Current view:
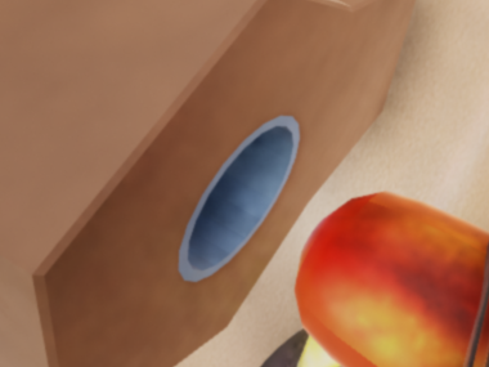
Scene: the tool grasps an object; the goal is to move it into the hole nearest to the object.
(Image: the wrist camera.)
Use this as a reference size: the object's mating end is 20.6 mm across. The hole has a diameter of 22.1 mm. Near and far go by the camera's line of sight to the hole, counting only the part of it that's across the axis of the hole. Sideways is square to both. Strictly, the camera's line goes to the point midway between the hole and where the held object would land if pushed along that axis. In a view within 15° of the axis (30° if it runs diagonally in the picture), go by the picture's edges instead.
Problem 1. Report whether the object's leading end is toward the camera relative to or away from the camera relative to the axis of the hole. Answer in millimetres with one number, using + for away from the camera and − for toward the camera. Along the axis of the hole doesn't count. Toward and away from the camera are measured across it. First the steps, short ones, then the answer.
Leading end at (316, 238), hole at (245, 197)
Gap along the axis ≈ 15.1 mm
Pushed straight in, it lands at (206, 175)
Its miss has a component of 43.7 px toward the camera
Scale that way ≈ 2.97 px/mm
Offset = 43.7 / 2.97 = 14.7 mm
Answer: -14.7
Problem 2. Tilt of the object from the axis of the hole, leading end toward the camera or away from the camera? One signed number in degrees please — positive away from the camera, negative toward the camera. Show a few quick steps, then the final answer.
Leading end at (316, 238)
10 mm back along its center line: (391, 283)
If it were straight, that would be at (392, 281)
The difference has a component of 0.4 px toward the camera
At about 0.83 px/mm, that's 0.4 / 0.83 = 0.5 mm
Its back end leans asin(0.5 / 10) = 3° that way, so its leading end points away from the camera
Answer: 3
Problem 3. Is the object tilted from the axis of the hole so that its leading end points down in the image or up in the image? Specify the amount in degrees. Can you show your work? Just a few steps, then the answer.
Leading end at (316, 238)
10 mm back along its center line: (391, 283)
If it were straight, that would be at (392, 281)
The difference has a component of 2.8 px down in the image
At about 9.47 px/mm, that's 2.8 / 9.47 = 0.3 mm
Its back end leans asin(0.3 / 10) = 2° that way, so its leading end points up in the image
Answer: Up, 2°
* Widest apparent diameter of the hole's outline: 169 px
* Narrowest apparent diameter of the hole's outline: 56 px
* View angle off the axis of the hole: 70°
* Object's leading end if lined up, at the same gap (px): (338, 249)
